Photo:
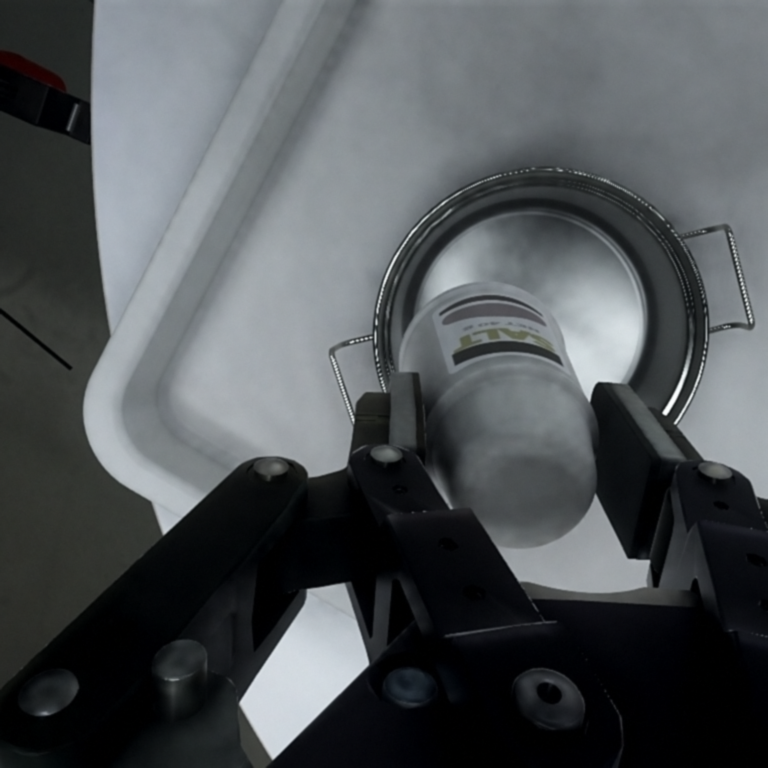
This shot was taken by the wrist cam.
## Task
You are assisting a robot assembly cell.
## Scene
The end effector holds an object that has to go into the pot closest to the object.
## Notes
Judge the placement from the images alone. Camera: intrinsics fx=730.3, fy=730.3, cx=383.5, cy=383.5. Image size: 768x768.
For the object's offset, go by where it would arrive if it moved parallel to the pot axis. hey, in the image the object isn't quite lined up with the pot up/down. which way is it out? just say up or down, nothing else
down
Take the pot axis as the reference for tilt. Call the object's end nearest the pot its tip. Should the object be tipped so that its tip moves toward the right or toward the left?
Its tip should move toward the right.
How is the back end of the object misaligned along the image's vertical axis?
Tilted down
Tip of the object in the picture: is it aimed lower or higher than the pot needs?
higher
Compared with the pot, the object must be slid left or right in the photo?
Right
